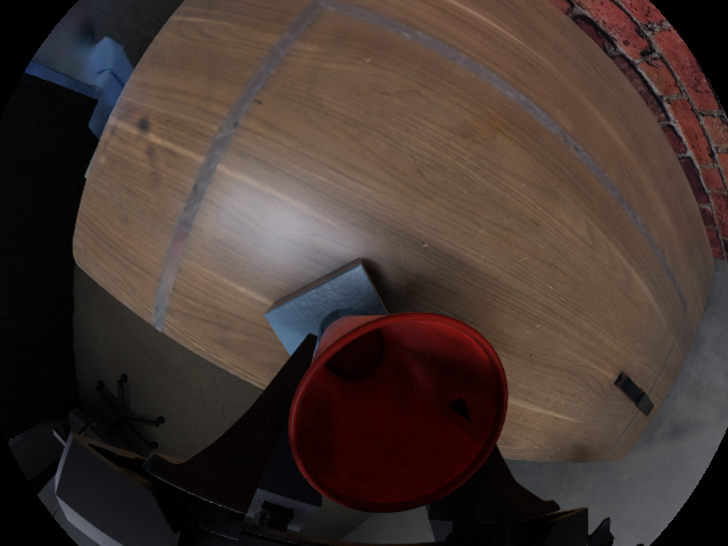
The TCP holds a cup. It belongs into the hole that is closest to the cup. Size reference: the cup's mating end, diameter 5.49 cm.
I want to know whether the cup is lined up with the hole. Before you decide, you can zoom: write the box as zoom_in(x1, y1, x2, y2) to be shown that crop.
zoom_in(220, 170, 590, 540)
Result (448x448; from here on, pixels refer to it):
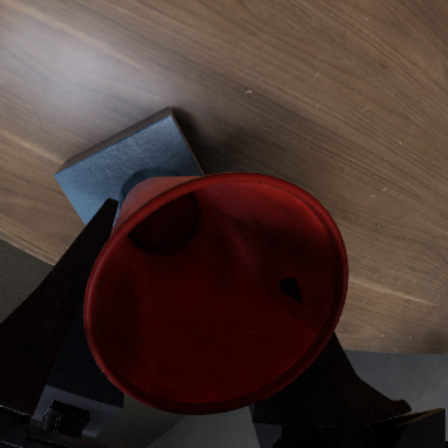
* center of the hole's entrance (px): [156, 202]
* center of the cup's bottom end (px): [160, 215]
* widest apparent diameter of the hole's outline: 75 px
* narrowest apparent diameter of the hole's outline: 67 px
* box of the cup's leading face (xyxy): [121, 176, 198, 252]
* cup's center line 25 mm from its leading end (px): [166, 223]
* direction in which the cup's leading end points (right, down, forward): [-0.17, 0.07, 0.98]
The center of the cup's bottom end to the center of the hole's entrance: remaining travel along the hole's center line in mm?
Can't tell exactly at this size: about 26 to 52 mm. A closer look would help.
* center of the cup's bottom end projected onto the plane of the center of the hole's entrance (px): [159, 192]
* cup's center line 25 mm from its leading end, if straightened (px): [161, 234]
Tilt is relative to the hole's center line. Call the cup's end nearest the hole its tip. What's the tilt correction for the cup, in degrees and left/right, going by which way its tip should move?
7° right
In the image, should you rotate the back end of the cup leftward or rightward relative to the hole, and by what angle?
Leftward, 7°
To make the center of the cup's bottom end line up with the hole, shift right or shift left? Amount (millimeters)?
left, 2.9 mm
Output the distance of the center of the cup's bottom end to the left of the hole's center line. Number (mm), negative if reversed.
-2.9
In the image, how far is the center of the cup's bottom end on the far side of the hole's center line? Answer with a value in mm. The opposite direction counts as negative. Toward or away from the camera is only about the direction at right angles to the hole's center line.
-7.6
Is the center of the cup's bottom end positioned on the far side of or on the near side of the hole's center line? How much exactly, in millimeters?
near side, 7.6 mm
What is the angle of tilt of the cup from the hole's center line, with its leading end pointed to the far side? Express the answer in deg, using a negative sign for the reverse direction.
15
